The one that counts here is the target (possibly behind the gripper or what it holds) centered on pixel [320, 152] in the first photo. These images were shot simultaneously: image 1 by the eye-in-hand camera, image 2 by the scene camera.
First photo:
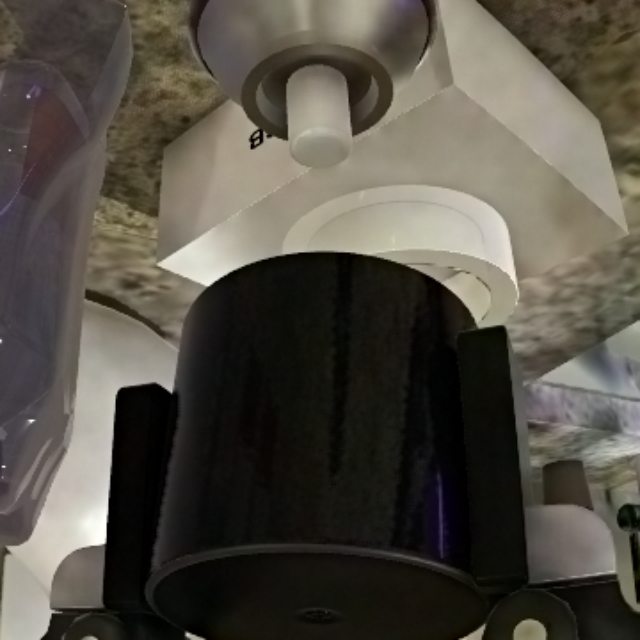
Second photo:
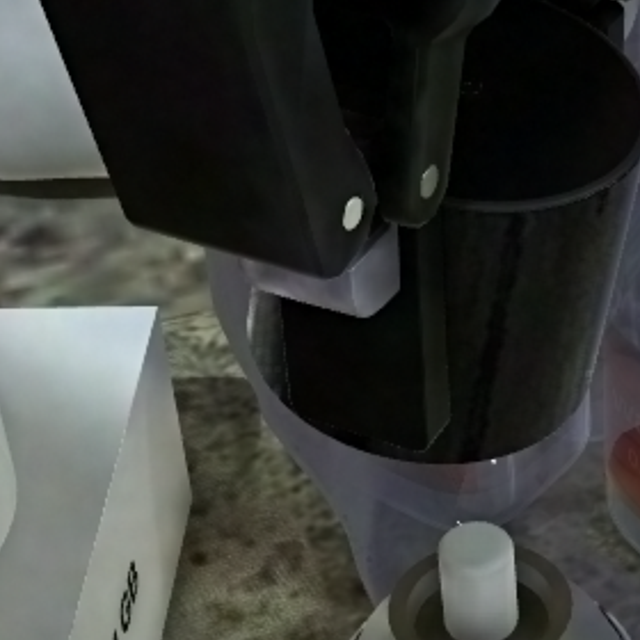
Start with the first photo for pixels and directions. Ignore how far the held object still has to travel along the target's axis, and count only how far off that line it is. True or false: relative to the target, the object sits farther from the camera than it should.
True

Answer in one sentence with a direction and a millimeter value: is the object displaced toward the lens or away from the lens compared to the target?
It is displaced 8.2 mm away from the lens.

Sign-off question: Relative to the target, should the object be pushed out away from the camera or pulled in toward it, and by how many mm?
In toward the camera, 8.2 mm

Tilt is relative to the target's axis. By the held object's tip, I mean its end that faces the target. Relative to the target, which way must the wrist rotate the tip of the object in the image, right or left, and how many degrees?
Left, 4 degrees

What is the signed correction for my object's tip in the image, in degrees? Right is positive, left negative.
-4°

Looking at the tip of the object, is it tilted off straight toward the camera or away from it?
Away
